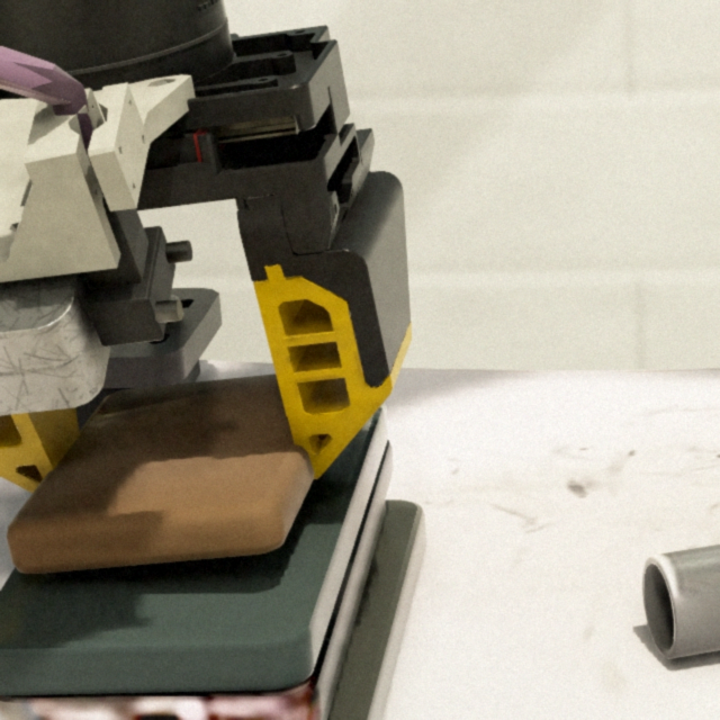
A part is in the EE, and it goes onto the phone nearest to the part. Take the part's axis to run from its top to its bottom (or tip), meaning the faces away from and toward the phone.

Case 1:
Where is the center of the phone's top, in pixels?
(198, 504)
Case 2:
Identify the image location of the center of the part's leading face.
(191, 489)
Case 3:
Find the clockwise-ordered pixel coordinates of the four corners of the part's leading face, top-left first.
(116, 432), (350, 408), (281, 555), (10, 581)
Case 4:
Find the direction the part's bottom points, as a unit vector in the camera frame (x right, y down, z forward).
[0.16, 0.94, 0.29]
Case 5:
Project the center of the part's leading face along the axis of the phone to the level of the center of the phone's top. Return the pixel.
(194, 514)
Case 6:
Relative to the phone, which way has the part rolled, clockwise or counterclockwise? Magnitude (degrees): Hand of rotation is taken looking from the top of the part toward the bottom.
clockwise, 1 degree
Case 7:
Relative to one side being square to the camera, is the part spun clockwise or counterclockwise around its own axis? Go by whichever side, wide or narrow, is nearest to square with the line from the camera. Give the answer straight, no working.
clockwise
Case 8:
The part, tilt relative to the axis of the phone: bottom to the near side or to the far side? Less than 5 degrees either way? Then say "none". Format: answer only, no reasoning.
none
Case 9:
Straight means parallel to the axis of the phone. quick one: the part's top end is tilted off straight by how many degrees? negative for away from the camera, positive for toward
-2°
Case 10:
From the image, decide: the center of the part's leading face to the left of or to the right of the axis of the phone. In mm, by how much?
left, 1.4 mm
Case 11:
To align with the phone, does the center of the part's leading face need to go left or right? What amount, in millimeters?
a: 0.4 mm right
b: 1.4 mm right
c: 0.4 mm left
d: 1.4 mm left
b
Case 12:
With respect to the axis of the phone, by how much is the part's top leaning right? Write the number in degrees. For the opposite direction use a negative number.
-5
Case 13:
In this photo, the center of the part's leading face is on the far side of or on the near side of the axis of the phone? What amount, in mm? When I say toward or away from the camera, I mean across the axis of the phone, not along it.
near side, 6.0 mm
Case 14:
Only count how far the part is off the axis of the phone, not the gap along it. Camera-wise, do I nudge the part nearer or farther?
farther
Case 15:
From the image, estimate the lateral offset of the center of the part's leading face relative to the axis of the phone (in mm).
6.2 mm
